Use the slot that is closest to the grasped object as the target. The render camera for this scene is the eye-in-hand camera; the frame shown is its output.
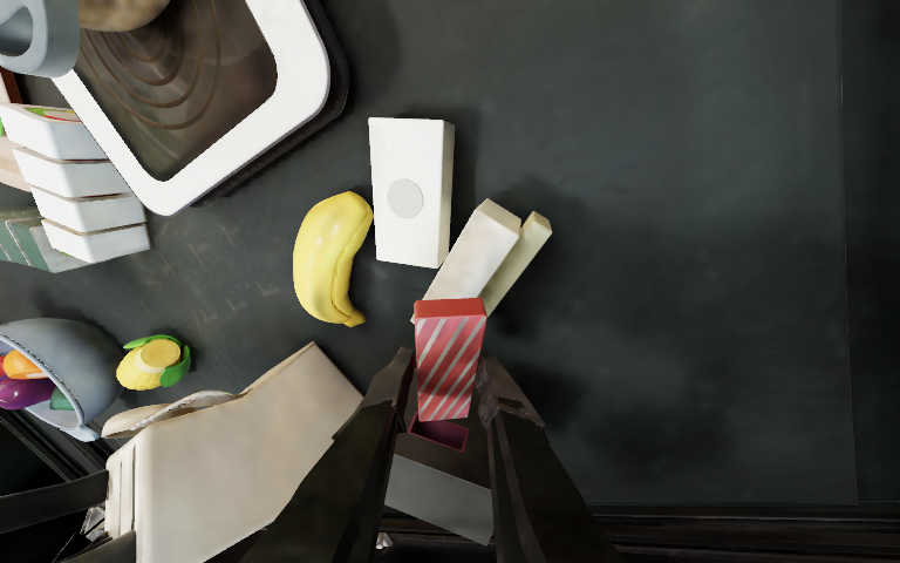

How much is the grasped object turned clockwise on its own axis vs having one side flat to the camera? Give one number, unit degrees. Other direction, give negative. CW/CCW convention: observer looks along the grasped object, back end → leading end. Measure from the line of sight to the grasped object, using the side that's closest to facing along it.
-10
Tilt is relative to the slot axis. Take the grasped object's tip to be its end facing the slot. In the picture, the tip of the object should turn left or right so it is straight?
left
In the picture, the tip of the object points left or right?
right
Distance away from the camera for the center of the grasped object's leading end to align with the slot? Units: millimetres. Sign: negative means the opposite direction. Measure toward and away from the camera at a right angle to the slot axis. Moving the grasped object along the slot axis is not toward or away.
+4.3
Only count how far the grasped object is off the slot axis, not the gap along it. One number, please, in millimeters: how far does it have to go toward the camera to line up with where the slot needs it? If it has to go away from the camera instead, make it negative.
-4.3 mm
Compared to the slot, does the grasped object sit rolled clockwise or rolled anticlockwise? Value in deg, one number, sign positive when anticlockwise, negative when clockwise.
+23
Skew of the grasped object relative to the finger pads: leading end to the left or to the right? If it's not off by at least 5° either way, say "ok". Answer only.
ok
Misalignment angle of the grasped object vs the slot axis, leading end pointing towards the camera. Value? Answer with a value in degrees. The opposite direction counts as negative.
-14
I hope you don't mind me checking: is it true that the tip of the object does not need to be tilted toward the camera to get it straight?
No
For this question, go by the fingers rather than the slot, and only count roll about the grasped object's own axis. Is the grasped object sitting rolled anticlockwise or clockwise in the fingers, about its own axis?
Anticlockwise
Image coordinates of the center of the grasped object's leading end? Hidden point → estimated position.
(442, 411)
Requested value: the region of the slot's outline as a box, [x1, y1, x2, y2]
[409, 412, 466, 450]
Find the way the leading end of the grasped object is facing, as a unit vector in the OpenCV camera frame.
[-0.05, 0.77, 0.64]
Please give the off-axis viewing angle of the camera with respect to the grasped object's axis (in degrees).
26°
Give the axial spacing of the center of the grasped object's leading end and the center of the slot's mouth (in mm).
20.9 mm
